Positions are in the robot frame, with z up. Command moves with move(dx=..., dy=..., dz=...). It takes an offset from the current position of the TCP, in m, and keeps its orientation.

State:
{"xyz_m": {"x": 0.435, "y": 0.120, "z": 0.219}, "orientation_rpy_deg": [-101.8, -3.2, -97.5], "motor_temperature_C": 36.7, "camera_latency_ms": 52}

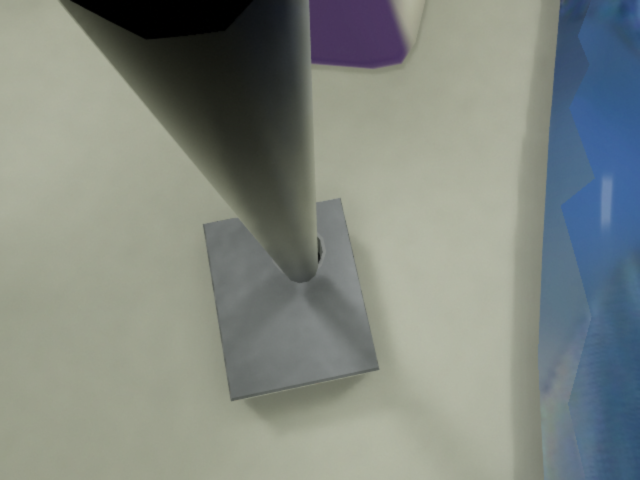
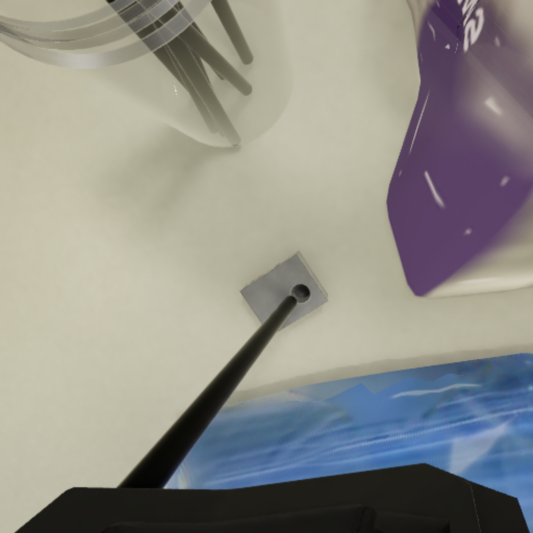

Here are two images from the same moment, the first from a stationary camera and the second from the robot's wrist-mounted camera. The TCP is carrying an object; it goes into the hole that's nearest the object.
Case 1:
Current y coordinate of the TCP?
0.120
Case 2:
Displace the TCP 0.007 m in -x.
move(dx=-0.007, dy=0.000, dz=0.000)
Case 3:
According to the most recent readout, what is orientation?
[-101.8, -3.2, -97.5]
